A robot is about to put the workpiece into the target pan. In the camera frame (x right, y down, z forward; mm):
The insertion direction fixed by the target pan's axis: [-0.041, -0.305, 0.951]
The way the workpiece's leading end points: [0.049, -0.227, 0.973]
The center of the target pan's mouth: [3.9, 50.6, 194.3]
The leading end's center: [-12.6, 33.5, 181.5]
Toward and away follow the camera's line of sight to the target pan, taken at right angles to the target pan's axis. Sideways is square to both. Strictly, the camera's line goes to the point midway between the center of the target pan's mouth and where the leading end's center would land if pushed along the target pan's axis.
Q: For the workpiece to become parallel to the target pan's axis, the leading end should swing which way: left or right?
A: Left
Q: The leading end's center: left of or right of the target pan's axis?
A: Left
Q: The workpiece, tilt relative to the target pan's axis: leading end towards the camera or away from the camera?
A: Away
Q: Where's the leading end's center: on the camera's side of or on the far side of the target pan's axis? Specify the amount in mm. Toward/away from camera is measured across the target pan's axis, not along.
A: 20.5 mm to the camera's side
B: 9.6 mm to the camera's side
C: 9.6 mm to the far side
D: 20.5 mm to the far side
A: A
